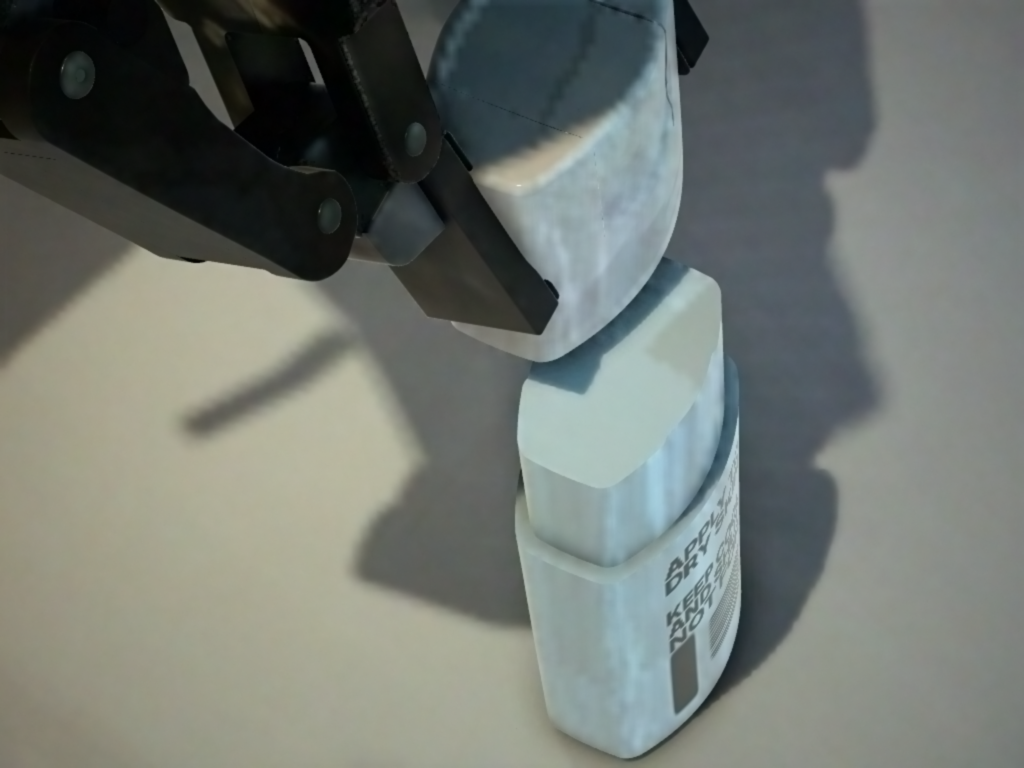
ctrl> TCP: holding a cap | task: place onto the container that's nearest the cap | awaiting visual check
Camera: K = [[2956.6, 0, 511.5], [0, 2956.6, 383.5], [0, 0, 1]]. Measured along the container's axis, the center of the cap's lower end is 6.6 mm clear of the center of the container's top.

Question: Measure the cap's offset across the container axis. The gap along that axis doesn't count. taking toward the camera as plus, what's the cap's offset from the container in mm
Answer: -20.0 mm
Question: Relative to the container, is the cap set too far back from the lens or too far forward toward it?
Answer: Too far back from the lens, 20.0 mm.
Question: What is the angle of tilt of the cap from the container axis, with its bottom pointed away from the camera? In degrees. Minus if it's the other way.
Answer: -1
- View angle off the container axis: 29 deg
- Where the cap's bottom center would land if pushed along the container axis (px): (568, 254)
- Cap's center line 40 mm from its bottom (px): (545, 74)
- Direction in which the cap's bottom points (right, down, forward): [0.09, 0.50, 0.86]
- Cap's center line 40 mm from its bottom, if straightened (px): (548, 77)
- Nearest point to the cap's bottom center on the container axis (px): (617, 343)
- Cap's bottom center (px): (566, 231)
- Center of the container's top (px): (619, 365)
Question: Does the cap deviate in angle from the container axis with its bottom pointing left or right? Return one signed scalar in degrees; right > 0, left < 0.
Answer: 1
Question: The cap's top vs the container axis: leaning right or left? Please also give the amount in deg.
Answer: Left, 1 deg
